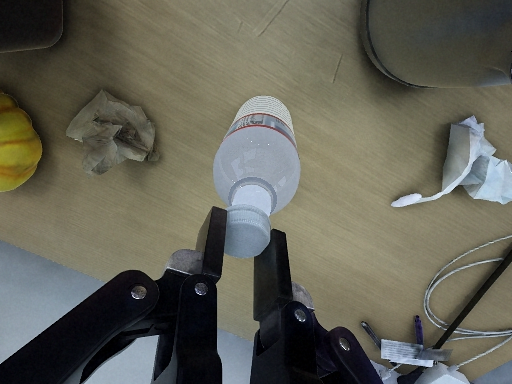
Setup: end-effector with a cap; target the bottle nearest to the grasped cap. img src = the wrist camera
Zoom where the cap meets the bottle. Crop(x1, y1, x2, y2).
crop(190, 180, 290, 280)
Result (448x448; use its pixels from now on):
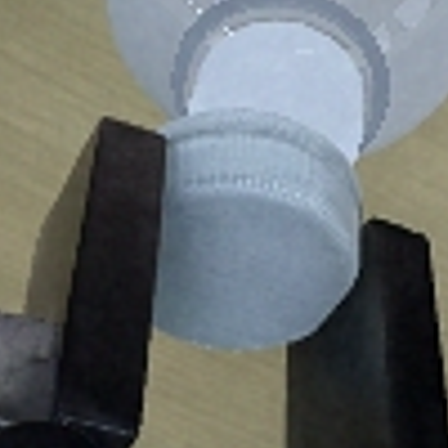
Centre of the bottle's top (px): [273, 132]
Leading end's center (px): [238, 199]
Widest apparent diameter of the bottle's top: 176 px
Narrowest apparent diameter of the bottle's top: 148 px
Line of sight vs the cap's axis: 46°
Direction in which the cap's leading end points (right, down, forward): [0.01, -0.63, 0.77]
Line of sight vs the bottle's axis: 33°
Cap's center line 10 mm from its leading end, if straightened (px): [228, 254]
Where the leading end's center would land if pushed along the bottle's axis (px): [251, 125]
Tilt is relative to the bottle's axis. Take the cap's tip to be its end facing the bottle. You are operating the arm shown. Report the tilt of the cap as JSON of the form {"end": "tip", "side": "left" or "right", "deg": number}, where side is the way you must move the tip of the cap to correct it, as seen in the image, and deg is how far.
{"end": "tip", "side": "right", "deg": 5}
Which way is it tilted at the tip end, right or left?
left
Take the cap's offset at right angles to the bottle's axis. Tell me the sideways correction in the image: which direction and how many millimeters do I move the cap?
Right, 2.9 mm
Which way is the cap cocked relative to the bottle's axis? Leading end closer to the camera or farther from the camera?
Closer
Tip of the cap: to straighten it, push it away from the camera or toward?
Away
